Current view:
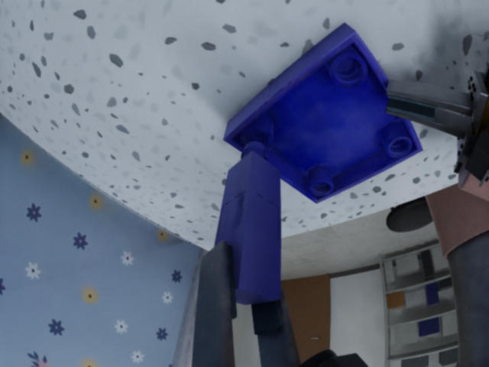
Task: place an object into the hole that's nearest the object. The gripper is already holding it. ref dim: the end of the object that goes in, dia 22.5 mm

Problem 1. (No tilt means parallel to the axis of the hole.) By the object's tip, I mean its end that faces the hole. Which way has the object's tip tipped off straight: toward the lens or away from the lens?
Away from the lens, by 4°.
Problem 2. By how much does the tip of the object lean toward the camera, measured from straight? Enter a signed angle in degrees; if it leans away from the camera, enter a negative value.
-4°
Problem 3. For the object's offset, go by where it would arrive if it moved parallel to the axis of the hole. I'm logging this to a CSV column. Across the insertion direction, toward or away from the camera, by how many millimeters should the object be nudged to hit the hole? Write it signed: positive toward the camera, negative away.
-13.5
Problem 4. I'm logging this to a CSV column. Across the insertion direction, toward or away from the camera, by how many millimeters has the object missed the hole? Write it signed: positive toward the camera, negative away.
13.5
